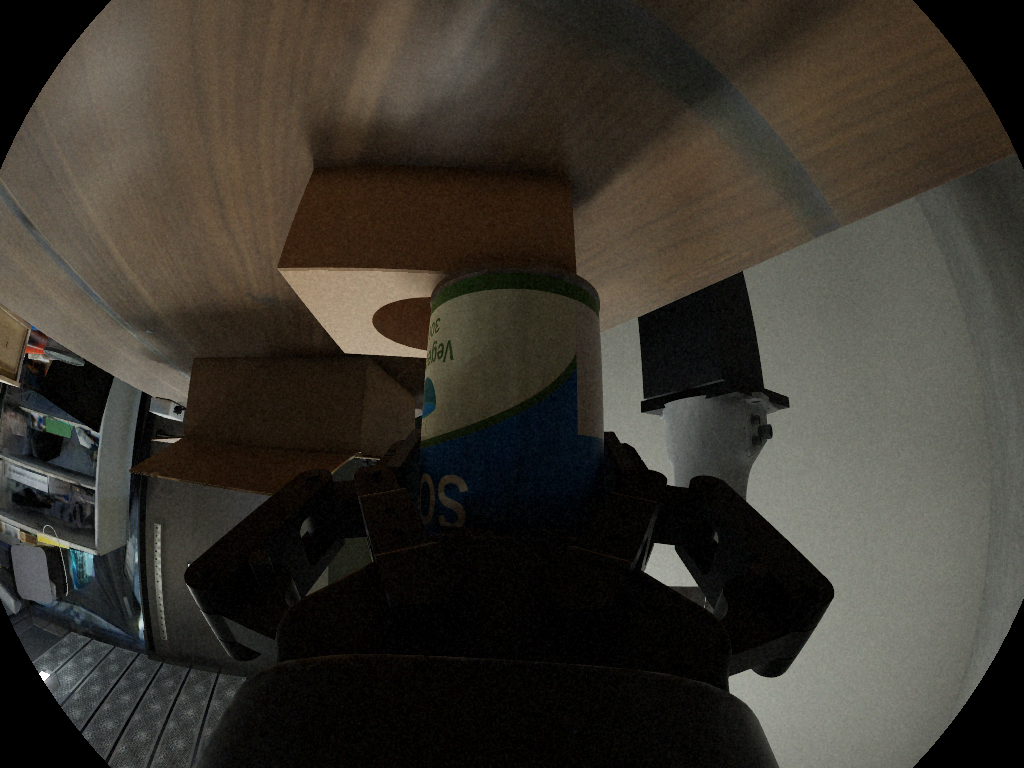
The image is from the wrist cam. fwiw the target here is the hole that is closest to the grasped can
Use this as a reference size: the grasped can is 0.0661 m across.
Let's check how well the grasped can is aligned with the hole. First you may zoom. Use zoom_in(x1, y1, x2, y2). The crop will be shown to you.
zoom_in(240, 10, 790, 560)
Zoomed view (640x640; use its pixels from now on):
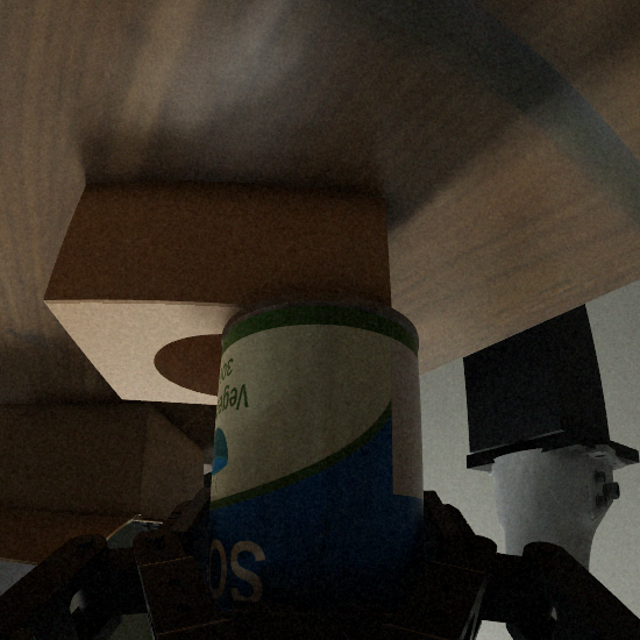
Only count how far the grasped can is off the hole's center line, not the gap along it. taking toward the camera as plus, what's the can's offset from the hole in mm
+33 mm
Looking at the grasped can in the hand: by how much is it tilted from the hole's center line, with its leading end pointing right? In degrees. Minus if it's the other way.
-1
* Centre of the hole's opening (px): (235, 372)
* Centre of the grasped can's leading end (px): (320, 343)
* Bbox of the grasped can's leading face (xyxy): [222, 292, 418, 378]
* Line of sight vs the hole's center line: 68°
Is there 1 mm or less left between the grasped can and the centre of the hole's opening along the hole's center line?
Yes
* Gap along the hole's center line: 1 mm
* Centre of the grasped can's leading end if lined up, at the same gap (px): (235, 373)
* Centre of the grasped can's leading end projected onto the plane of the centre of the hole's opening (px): (320, 341)
